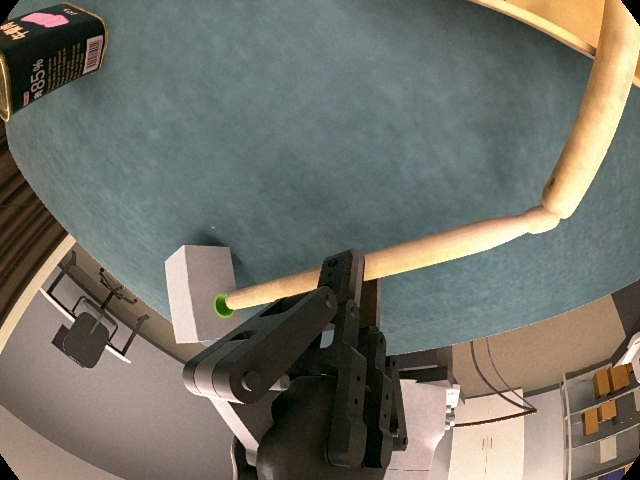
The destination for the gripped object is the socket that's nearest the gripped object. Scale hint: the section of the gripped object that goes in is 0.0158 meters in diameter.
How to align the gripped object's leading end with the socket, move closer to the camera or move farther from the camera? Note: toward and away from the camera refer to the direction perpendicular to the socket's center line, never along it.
Closer

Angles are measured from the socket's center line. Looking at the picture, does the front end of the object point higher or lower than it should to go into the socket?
higher

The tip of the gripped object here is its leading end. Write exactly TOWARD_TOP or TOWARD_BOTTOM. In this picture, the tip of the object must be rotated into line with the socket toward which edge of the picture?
TOWARD_BOTTOM

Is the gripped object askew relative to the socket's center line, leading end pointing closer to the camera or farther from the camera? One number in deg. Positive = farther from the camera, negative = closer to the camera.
-4

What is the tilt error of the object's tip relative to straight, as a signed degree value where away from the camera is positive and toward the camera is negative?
-4°

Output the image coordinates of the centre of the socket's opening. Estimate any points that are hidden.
(224, 305)

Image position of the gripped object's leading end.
(230, 301)

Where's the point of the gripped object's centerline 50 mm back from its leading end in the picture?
(270, 292)

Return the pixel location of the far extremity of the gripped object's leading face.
(236, 299)

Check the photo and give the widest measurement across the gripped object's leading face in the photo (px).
16 px

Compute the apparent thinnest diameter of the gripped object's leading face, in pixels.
13 px

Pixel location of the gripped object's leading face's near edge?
(224, 303)

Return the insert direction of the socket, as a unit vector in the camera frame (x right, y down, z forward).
[-0.75, 0.33, 0.57]

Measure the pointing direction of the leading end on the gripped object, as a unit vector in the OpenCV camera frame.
[-0.81, 0.28, 0.52]
